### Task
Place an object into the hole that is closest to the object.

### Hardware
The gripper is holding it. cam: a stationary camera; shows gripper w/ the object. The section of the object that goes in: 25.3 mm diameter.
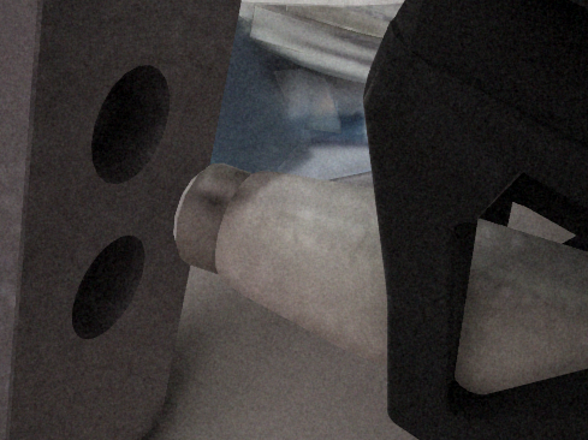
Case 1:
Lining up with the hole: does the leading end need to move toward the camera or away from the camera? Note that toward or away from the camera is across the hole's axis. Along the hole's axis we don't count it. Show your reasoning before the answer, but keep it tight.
Leading end at (198, 211), hole at (133, 125)
Gap along the axis ≈ 25.5 mm
Pushed straight in, it lands at (105, 170)
Its miss has a component of 8.0 px toward the camera
Scale that way ≈ 2.36 px/mm
Offset = 8.0 / 2.36 = 3.4 mm
=> Away
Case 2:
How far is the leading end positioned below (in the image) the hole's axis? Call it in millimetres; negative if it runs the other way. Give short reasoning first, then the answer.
Leading end at (198, 211), hole at (133, 125)
Gap along the axis ≈ 25.5 mm
Pushed straight in, it lands at (105, 170)
Its miss has a component of 51.7 px down in the image
Scale that way ≈ 4.32 px/mm
Offset = 51.7 / 4.32 = 12.0 mm
=> 12.0
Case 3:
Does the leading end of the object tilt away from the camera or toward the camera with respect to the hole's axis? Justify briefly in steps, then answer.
If it were straight, the object would be seen about 66° from end-on
It's seen about 62° from end-on
Its rear end leans 66 - 62 = 4° toward the camera, so its leading end points away from the camera
=> Away
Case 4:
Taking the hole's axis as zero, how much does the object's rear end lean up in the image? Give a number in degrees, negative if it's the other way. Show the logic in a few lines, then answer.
Leading end at (198, 211)
50 mm back along its center line: (426, 289)
If it were straight, that would be at (421, 309)
The difference has a component of 20.0 px up in the image
At about 5.42 px/mm, that's 20.0 / 5.42 = 3.7 mm
Its rear end leans asin(3.7 / 50) = 4° that way, so its leading end points down in the image
=> 4
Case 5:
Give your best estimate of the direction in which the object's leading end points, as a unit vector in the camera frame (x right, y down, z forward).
[-0.86, -0.27, 0.44]
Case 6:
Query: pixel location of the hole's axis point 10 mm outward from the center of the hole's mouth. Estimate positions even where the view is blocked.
(168, 139)
